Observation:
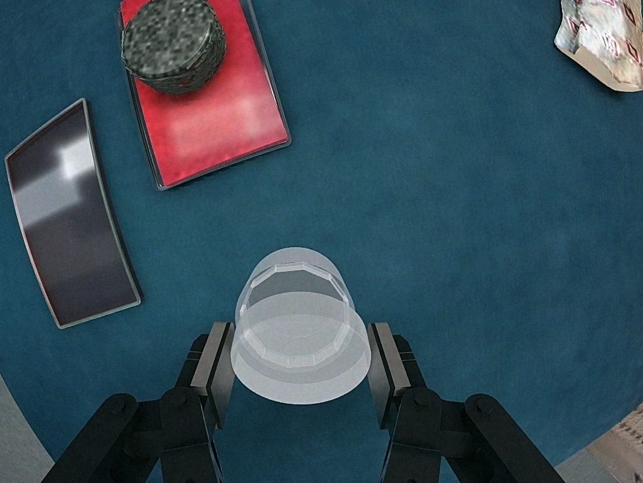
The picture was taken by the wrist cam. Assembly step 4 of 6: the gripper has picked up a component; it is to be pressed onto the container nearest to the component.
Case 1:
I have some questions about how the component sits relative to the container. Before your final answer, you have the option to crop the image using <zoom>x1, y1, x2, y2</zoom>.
<zoom>210, 200, 420, 410</zoom>
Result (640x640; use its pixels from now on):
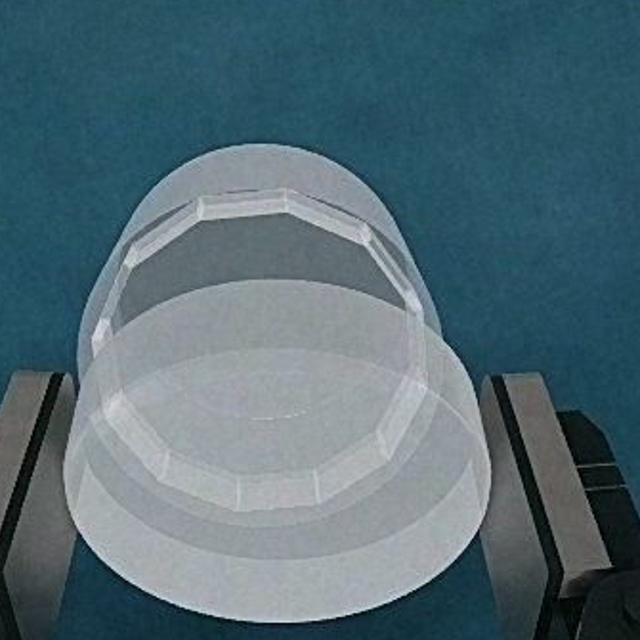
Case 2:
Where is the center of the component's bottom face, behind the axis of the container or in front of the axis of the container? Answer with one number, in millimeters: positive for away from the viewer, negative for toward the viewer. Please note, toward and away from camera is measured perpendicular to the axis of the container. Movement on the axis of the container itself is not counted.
7.0
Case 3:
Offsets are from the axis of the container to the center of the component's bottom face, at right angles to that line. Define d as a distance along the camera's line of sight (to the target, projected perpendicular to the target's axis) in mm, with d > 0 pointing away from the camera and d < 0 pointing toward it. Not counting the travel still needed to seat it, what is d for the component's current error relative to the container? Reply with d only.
7.0
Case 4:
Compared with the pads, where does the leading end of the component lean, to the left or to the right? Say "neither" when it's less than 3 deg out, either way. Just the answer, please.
neither
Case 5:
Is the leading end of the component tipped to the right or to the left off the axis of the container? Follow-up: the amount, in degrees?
Right, 0.6 deg
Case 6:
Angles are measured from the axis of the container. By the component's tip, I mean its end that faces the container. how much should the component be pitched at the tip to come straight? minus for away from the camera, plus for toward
-18.9°
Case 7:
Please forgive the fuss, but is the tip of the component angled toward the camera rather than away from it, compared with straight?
Yes
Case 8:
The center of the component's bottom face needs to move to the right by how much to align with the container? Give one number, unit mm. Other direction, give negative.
-2.4
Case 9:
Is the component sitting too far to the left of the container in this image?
No
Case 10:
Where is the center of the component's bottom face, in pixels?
(277, 439)
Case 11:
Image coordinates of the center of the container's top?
(259, 366)
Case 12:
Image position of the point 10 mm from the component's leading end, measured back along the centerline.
(277, 495)
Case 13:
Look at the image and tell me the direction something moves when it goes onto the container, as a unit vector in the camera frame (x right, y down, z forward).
[-0.07, -0.16, 0.99]
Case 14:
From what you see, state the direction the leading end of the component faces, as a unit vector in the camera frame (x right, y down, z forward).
[-0.05, -0.47, 0.88]
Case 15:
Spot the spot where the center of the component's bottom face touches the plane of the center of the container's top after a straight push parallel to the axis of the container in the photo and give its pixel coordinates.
(276, 411)
